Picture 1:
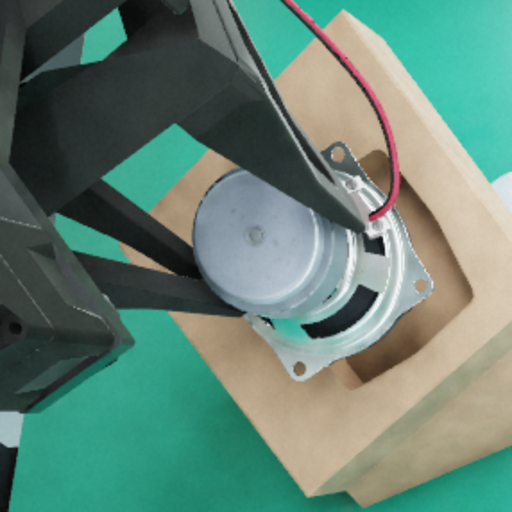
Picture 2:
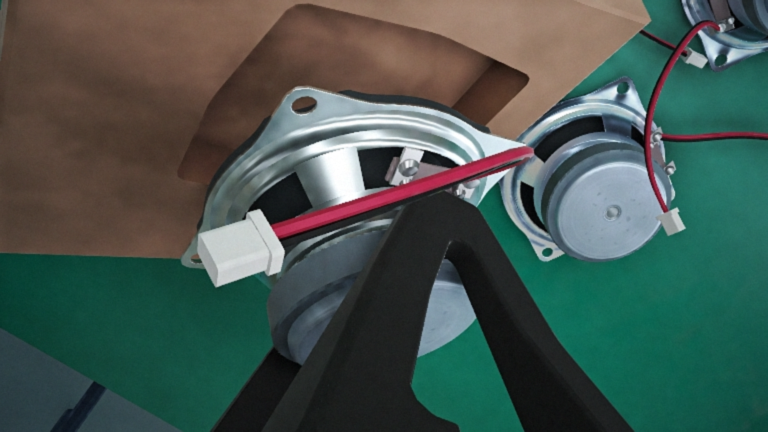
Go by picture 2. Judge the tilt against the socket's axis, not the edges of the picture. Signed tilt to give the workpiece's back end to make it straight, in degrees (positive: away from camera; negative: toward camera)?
+6°

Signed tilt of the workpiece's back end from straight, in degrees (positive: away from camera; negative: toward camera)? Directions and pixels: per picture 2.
-6°

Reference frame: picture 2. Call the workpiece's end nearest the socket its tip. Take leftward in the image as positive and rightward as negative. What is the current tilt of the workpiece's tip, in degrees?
3°

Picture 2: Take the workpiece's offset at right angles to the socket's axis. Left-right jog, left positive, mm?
-3 mm

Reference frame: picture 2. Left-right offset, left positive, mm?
3 mm

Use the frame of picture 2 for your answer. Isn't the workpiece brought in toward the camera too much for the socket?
No
